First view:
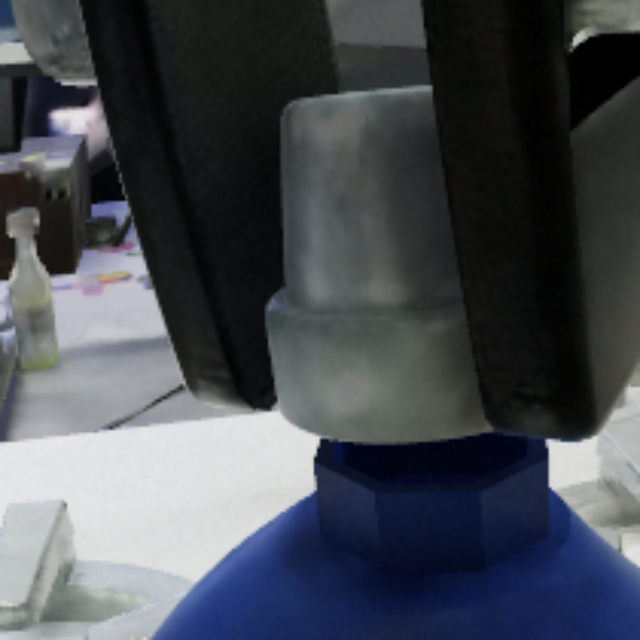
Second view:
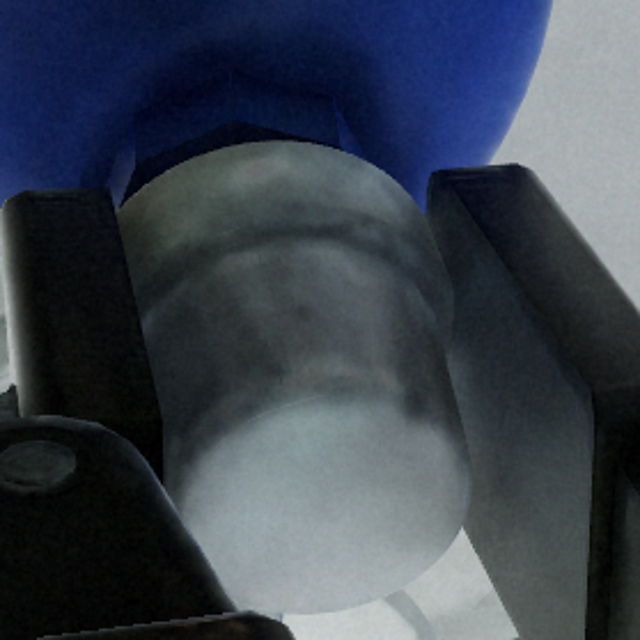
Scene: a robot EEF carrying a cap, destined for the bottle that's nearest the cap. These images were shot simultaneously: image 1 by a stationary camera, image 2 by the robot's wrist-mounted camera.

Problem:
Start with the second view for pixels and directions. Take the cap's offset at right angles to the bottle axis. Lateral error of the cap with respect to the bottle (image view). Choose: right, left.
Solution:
Right
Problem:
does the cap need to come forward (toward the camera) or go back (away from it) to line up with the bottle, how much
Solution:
forward, 2 mm
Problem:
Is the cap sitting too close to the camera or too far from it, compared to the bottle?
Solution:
Too far
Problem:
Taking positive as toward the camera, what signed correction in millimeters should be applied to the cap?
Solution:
+2 mm
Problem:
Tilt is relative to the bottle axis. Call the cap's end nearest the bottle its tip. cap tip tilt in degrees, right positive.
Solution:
-6
